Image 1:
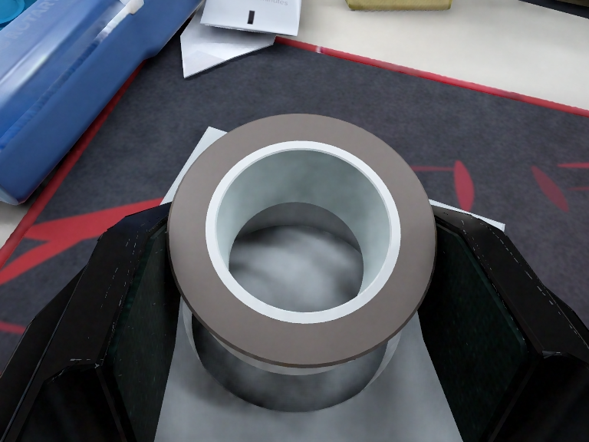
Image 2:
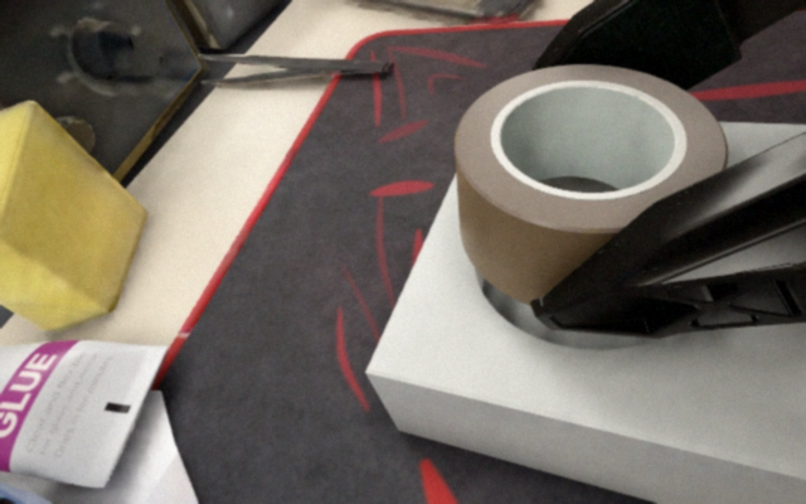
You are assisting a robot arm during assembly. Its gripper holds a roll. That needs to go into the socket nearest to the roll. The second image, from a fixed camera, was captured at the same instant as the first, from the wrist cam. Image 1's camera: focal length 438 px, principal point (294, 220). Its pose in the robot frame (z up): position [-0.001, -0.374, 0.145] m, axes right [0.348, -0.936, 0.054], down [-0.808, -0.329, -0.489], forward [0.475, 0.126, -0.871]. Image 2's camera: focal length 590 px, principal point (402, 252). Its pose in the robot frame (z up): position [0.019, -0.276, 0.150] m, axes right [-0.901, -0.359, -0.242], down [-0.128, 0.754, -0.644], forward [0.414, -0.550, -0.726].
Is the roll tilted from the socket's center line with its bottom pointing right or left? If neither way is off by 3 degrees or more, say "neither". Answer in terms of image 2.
left
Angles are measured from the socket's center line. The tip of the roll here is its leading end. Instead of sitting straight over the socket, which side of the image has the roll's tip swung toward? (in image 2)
Left
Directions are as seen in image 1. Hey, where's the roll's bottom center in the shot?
(296, 263)
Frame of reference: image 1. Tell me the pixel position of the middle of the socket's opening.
(294, 292)
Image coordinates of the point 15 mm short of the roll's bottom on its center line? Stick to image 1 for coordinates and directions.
(300, 242)
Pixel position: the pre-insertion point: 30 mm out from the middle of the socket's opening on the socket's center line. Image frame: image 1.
(303, 236)
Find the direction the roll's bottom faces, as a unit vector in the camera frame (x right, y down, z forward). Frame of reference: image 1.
[-0.05, 0.37, 0.93]
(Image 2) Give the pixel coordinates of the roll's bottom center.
(572, 224)
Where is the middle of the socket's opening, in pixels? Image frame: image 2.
(591, 246)
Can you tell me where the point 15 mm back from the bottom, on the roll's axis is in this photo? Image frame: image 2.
(579, 173)
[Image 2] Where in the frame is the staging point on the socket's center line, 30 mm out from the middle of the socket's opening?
(590, 144)
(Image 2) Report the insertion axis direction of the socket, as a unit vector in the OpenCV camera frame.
[0.24, 0.64, 0.73]
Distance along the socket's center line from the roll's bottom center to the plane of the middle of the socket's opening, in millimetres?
8.4 mm
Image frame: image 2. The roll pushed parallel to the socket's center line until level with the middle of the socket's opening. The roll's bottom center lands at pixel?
(573, 249)
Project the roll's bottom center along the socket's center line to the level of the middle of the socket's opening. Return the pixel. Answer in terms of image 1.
(294, 277)
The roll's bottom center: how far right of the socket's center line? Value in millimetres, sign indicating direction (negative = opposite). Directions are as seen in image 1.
-0.6
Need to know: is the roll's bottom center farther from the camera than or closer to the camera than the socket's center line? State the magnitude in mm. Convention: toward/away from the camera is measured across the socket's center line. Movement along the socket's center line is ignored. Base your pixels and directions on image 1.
4.0 mm farther
